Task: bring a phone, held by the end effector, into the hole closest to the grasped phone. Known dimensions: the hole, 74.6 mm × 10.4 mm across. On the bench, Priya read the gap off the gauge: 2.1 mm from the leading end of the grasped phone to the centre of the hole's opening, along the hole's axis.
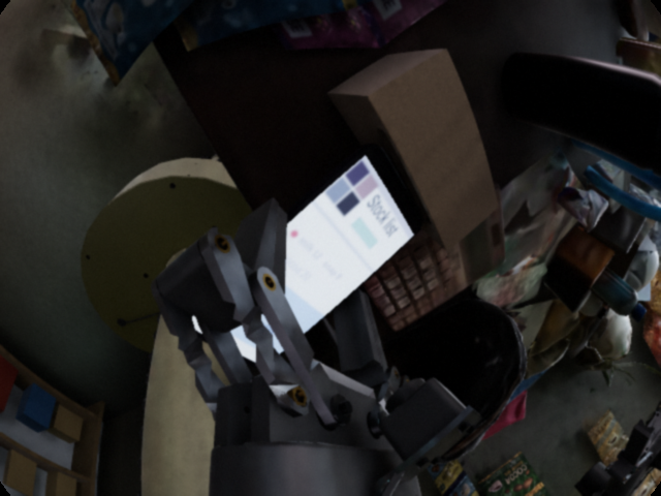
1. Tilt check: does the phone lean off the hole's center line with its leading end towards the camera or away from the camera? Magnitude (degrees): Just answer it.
away, 5 deg
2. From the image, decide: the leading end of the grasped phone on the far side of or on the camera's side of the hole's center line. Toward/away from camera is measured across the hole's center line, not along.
far side
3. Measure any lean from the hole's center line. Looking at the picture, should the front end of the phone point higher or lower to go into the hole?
lower
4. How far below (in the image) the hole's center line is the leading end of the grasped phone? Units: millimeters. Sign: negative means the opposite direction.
0.0
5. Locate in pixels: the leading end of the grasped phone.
[402, 184]
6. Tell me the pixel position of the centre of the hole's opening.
[407, 180]
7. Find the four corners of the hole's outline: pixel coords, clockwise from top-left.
[374, 126], [383, 129], [433, 226], [424, 219]
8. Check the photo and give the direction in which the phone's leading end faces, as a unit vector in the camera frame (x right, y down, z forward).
[0.74, -0.67, -0.01]
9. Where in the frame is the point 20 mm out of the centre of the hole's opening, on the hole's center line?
[381, 201]
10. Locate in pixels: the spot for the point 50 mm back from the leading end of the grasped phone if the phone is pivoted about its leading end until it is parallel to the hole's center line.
[337, 234]
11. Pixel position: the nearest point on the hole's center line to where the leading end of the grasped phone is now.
[405, 182]
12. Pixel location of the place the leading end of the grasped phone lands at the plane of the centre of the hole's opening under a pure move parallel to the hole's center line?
[405, 182]
